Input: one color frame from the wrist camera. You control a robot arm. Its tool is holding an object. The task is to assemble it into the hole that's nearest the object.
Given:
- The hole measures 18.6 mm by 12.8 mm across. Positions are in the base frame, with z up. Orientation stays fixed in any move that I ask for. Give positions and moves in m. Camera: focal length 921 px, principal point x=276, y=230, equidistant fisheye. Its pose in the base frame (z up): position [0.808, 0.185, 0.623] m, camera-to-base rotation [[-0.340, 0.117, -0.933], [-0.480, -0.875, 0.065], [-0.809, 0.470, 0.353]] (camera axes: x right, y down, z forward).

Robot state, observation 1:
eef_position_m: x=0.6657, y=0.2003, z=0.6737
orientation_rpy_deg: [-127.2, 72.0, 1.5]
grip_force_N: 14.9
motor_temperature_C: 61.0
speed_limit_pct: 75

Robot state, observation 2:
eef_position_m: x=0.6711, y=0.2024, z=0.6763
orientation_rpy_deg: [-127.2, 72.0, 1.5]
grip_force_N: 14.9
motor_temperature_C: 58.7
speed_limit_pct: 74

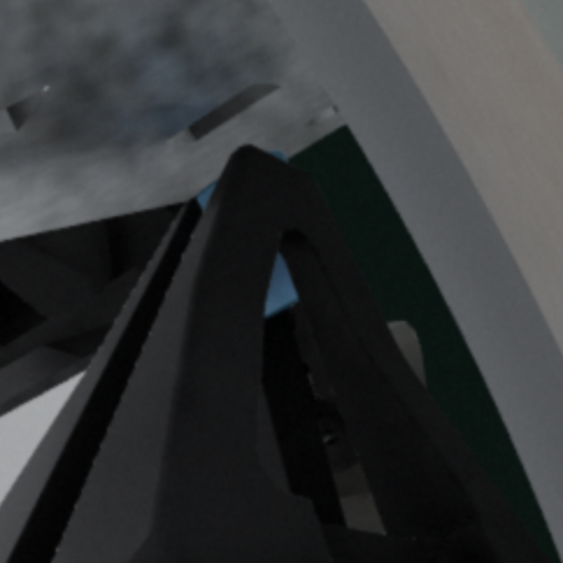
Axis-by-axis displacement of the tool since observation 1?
x=0.0054, y=0.0021, z=0.0026
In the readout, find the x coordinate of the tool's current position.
0.6711
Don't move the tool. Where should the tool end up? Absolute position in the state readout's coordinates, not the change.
x=0.6711, y=0.2024, z=0.6763
